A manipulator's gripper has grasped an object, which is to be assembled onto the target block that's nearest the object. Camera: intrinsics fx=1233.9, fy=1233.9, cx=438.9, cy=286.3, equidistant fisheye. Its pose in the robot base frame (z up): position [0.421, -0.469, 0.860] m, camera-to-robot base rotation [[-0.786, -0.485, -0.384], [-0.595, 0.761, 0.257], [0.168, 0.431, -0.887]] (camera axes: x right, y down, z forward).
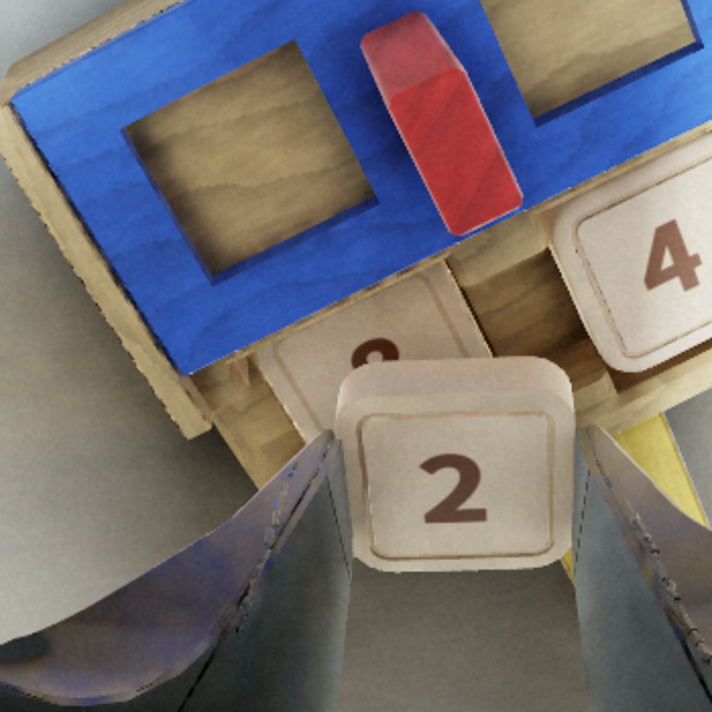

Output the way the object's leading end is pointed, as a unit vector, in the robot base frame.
[-0.10, -0.18, -0.98]

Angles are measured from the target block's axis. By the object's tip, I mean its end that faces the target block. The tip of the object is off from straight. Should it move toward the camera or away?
away

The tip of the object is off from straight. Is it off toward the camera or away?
toward

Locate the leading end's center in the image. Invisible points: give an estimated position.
(458, 449)

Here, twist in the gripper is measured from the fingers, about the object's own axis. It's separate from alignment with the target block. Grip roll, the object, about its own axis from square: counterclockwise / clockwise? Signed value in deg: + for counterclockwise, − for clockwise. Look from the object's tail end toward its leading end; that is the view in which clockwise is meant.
1

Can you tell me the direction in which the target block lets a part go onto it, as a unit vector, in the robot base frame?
[0.00, 0.00, -1.00]

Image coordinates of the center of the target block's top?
(381, 371)

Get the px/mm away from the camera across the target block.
6.5

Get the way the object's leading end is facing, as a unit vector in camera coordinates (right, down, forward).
[0.02, -0.51, 0.86]

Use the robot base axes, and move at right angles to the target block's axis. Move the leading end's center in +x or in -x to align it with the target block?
+x

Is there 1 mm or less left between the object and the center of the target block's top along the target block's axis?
No

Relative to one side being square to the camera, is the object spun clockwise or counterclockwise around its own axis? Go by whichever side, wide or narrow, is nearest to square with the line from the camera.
Counterclockwise

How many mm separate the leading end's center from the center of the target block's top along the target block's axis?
16.1 mm

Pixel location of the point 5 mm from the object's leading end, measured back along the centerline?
(458, 475)

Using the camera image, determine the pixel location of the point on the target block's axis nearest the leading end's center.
(397, 436)

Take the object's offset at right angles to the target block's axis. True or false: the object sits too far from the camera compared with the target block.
True

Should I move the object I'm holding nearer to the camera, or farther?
I should move it nearer.

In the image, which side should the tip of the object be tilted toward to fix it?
Left

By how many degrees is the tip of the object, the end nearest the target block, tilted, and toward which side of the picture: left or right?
12° to the right

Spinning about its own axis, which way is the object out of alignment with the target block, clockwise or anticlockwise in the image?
It's out clockwise.

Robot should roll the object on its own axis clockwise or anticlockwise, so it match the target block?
anticlockwise

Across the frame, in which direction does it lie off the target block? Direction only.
right

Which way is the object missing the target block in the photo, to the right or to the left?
It's missing it to the right.

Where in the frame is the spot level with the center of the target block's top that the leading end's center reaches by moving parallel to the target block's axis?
(437, 385)
